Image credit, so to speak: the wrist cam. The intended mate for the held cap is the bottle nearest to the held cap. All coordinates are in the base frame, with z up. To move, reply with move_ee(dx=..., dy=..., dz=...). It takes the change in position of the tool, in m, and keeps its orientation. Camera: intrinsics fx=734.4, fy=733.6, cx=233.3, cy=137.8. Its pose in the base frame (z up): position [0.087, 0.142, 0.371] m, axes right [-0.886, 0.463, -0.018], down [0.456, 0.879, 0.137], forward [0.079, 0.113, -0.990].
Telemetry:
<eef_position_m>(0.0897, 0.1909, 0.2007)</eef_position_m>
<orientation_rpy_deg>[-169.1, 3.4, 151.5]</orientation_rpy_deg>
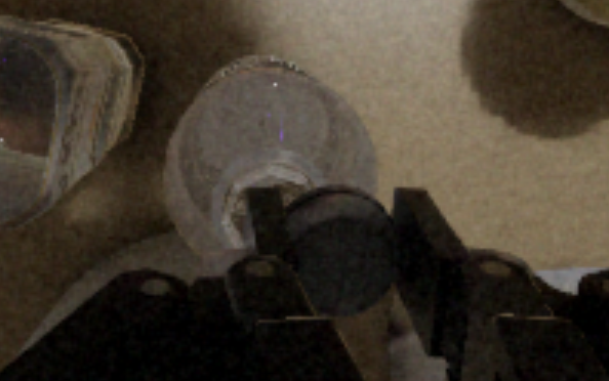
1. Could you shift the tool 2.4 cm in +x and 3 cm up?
move_ee(dx=0.0240, dy=0.0000, dz=0.0300)
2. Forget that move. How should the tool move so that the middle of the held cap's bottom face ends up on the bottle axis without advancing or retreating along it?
move_ee(dx=0.0101, dy=-0.0105, dz=0.0000)
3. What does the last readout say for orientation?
[-169.1, 3.4, 151.5]
